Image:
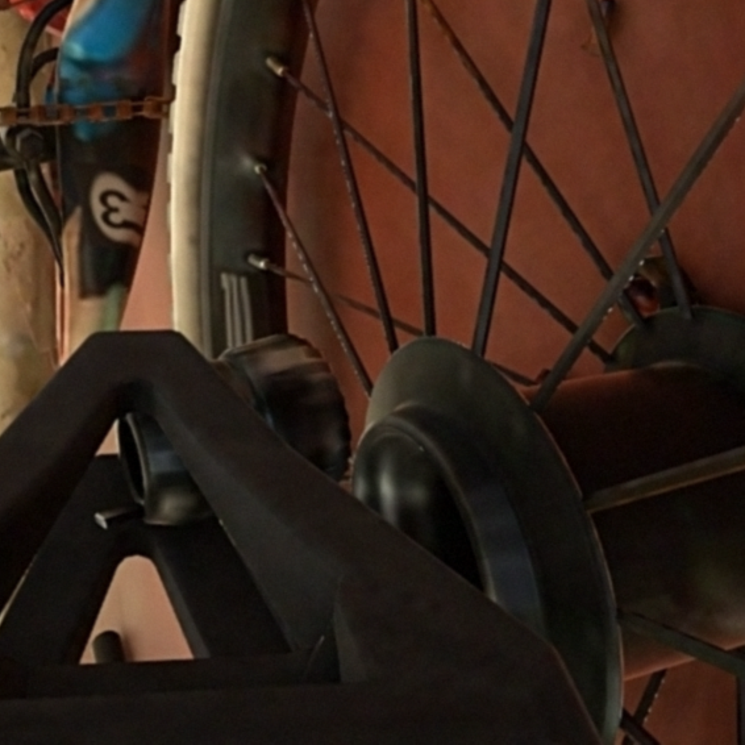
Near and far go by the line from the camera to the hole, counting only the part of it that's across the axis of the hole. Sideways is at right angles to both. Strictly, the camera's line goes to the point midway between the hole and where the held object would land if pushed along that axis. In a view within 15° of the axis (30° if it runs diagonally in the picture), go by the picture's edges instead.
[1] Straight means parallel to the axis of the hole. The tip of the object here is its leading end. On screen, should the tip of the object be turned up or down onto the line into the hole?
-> down
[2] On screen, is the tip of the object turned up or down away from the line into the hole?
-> up
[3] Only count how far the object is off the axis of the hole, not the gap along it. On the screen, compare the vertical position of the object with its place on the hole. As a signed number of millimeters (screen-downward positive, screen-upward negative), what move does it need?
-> +23 mm
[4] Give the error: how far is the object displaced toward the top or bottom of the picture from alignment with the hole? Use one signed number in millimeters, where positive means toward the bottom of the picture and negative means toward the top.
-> -23 mm
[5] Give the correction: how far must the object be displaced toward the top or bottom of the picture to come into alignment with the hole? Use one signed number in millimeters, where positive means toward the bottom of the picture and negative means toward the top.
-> +23 mm
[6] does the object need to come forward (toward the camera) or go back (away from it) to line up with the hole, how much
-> forward, 6 mm
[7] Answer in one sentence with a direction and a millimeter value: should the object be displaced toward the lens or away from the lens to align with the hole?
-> It should be displaced 6 mm toward the lens.
